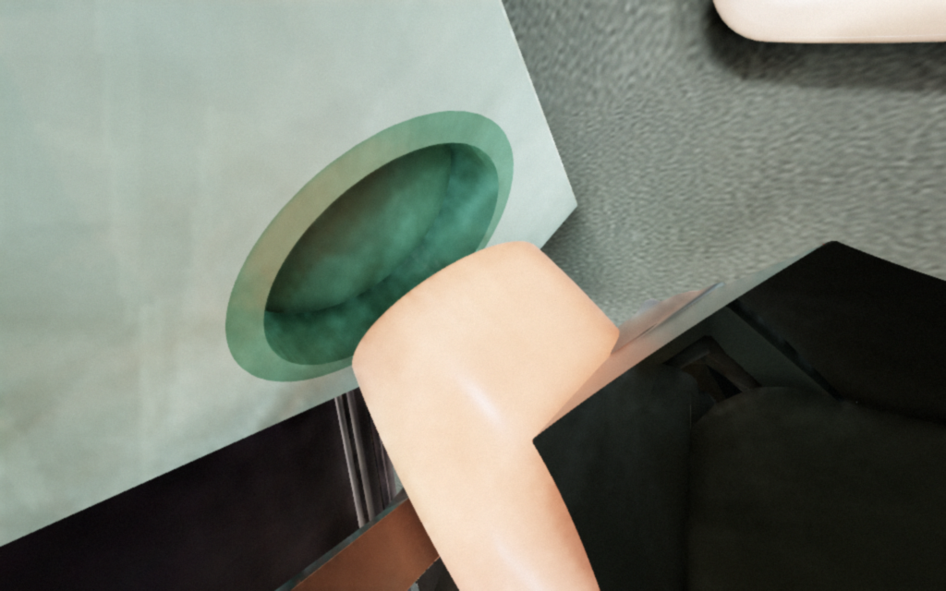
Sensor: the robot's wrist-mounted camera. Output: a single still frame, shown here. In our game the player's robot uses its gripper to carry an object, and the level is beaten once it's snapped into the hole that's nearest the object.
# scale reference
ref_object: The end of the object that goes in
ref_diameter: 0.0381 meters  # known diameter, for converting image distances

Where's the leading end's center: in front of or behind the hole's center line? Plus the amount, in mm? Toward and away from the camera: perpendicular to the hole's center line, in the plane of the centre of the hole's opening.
Behind, 7.7 mm
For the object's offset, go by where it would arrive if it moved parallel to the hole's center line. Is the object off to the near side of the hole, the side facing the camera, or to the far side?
far
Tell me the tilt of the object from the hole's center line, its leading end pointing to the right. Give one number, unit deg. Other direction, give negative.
10.1
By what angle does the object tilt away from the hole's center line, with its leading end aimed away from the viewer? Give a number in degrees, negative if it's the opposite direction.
3.0
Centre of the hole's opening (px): [405, 270]
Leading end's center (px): [452, 313]
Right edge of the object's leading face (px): [537, 253]
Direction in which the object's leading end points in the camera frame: [-0.56, -0.77, 0.31]
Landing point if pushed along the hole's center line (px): [421, 282]
